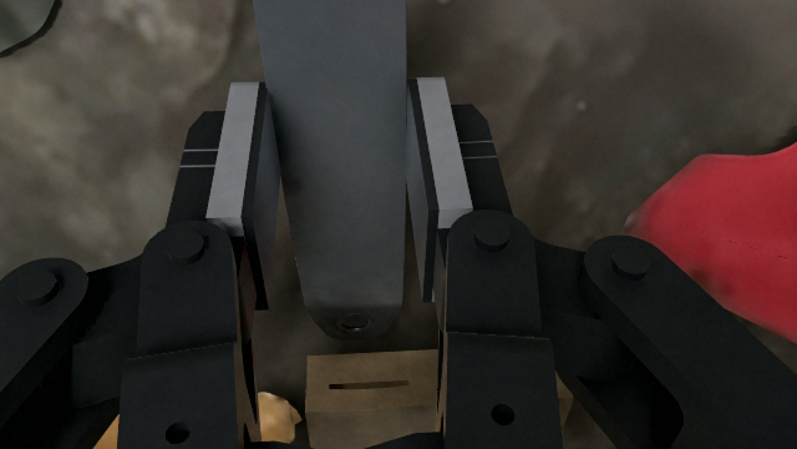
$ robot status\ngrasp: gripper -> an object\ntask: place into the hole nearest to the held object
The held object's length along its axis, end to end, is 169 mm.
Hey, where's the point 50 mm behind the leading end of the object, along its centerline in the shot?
(349,240)
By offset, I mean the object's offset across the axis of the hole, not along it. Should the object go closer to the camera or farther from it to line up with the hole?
Closer
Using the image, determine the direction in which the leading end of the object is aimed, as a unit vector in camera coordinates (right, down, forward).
[-0.01, 0.59, 0.81]
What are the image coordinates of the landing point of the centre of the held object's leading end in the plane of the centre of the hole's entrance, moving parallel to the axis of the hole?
(357,349)
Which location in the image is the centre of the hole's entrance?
(369,385)
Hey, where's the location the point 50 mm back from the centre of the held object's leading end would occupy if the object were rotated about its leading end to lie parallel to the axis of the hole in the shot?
(350,216)
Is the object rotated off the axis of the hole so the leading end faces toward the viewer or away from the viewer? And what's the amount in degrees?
away, 9 degrees
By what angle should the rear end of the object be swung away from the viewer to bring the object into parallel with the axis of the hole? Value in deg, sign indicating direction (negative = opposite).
9
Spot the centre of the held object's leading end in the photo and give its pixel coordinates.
(356,339)
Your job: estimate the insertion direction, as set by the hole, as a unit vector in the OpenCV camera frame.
[-0.01, 0.70, 0.71]
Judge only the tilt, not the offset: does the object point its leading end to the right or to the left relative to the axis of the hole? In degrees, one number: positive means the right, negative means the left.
1
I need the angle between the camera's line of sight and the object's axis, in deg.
27 degrees
